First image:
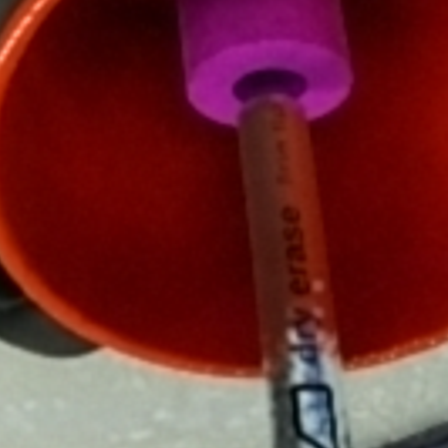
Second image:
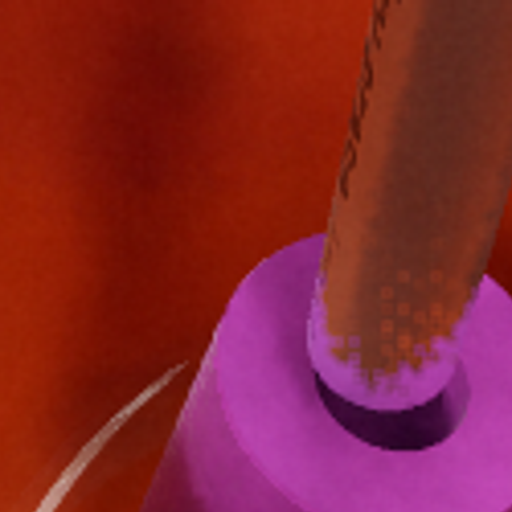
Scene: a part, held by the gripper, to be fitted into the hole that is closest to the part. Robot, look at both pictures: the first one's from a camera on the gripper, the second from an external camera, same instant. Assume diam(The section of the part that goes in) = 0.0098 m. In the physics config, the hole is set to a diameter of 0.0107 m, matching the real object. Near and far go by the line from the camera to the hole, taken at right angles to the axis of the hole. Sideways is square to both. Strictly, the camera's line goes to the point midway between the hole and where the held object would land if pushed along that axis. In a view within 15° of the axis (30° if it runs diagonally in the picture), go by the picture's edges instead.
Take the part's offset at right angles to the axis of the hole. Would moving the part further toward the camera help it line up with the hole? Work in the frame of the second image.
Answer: No

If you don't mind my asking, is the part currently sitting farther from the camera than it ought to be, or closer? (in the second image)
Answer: closer

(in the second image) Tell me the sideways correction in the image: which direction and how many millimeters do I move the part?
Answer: Right, 1.6 mm

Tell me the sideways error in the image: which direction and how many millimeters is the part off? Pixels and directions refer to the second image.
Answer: Left, 1.6 mm

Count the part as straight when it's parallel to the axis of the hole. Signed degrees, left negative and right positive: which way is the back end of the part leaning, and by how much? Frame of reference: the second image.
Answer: -6°

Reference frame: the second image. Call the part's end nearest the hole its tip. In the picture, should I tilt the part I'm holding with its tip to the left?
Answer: Yes

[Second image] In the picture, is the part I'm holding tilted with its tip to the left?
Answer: No

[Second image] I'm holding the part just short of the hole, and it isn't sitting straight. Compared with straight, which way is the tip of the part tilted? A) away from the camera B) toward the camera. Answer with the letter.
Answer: A

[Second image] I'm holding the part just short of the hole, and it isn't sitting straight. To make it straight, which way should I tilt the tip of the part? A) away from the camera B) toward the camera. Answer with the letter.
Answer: B
